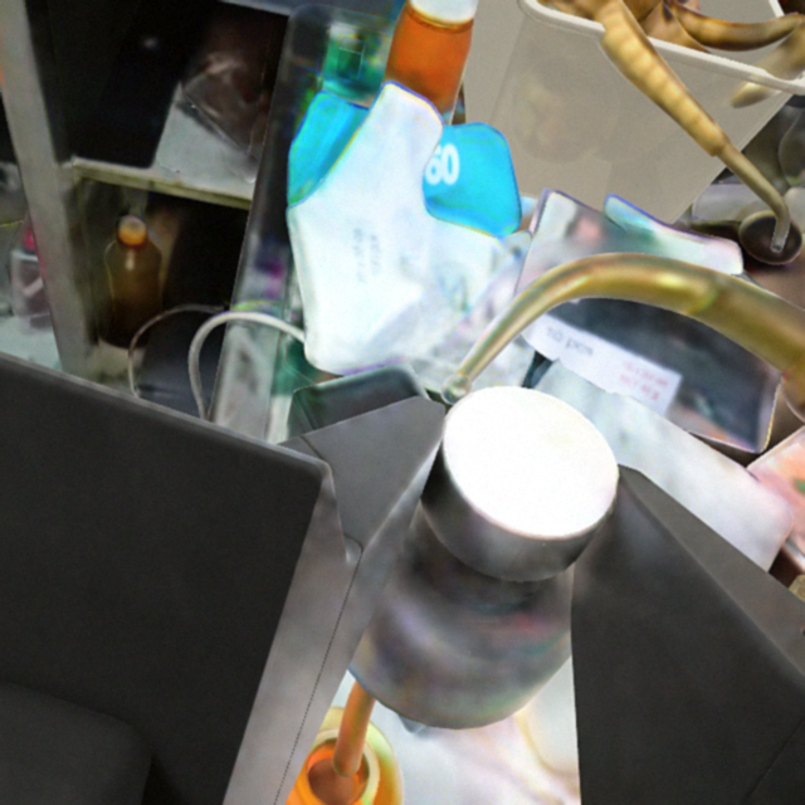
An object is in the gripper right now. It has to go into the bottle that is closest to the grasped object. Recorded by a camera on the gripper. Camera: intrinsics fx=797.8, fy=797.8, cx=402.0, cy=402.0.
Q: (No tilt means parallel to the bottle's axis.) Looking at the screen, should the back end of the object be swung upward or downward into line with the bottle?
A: downward
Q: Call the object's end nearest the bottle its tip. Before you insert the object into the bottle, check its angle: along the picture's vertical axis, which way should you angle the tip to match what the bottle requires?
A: Up
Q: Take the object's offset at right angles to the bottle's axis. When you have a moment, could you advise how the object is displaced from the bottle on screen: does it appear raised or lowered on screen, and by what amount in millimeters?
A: Raised, 2.0 mm
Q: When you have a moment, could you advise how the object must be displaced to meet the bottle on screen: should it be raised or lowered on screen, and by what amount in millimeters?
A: Lowered, 2.0 mm
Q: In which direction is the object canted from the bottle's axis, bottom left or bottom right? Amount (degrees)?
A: Left, 1°
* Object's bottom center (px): [345, 763]
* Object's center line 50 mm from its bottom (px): [387, 687]
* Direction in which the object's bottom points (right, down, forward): [-0.22, 0.63, 0.75]
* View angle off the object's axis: 18°
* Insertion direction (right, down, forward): [-0.21, 0.57, 0.79]
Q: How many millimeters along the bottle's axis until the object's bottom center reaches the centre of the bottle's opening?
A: Hard to tell from nearly end-on: roughly 0 to 19 mm. A side view would settle it.
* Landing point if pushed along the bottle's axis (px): [345, 763]
